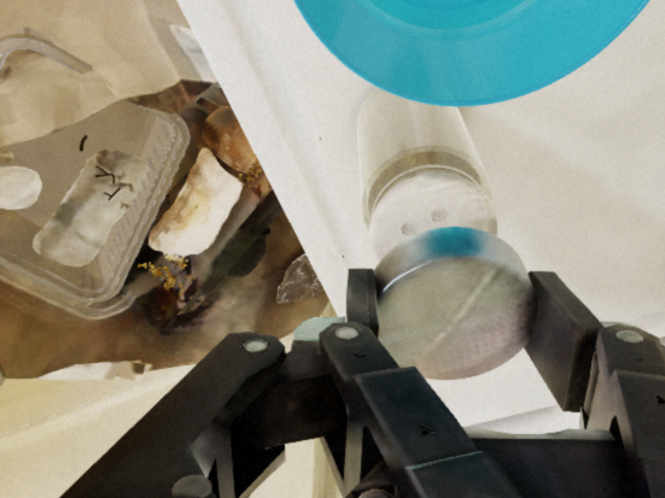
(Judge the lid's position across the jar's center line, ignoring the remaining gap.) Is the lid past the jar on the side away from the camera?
Yes
